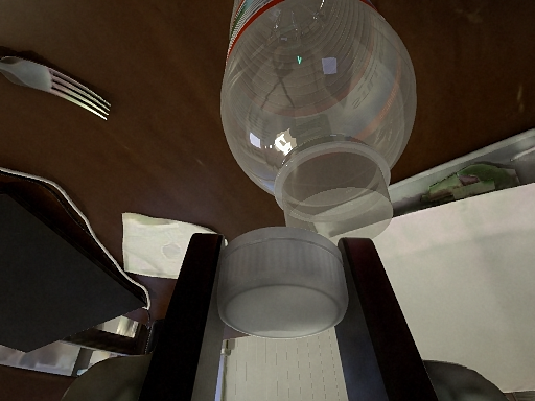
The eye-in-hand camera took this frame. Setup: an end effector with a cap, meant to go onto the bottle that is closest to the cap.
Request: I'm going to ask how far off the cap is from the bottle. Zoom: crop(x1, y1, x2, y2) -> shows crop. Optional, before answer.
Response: crop(140, 71, 470, 401)
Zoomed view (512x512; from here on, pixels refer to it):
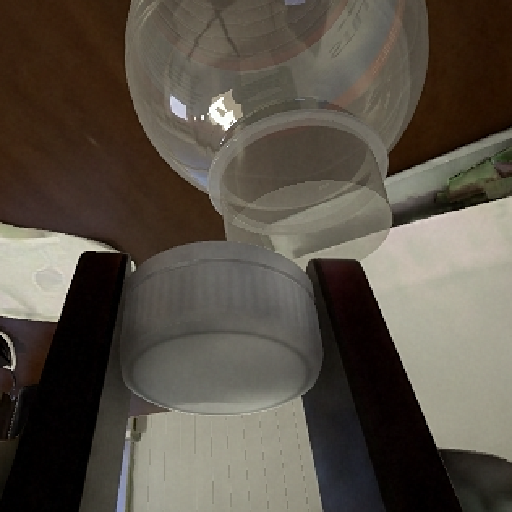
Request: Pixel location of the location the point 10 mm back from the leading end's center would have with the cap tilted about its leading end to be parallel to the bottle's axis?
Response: [221, 368]
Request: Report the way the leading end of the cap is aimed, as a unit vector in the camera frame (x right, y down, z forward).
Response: [0.02, -0.68, 0.73]
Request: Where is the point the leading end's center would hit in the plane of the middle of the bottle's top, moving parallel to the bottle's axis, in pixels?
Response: [215, 262]
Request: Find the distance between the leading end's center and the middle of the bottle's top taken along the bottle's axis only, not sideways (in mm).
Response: 7.3 mm
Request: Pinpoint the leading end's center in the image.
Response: [217, 302]
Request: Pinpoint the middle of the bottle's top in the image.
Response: [307, 236]
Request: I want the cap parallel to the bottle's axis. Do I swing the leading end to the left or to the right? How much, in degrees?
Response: Left, 0.9°
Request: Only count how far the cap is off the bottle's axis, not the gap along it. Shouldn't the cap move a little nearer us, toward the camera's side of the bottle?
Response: Yes
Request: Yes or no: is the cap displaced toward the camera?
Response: No
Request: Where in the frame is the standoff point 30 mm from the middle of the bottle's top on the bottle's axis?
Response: [358, 461]
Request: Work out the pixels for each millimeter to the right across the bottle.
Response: 6.8
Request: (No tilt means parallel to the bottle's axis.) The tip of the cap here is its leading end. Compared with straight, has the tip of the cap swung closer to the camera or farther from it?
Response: farther
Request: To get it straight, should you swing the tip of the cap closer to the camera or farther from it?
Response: closer
